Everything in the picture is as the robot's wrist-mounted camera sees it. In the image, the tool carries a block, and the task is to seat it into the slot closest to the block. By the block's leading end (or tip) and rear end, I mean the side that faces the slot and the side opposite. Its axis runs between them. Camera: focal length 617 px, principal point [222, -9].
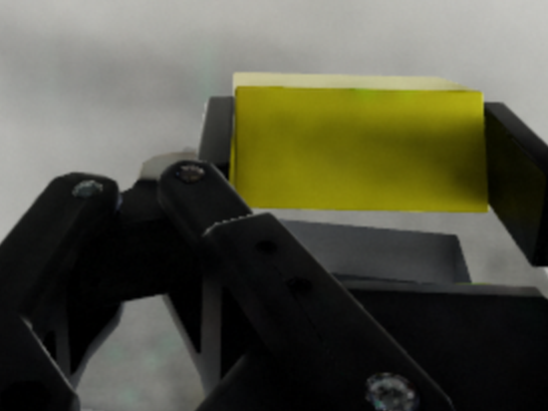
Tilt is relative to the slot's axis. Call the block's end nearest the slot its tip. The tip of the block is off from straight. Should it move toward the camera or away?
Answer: away
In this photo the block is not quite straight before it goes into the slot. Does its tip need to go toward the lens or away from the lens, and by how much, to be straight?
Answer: Away from the lens, 17°
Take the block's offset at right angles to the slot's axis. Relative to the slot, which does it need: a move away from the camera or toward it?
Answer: away
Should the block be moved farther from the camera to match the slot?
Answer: Yes
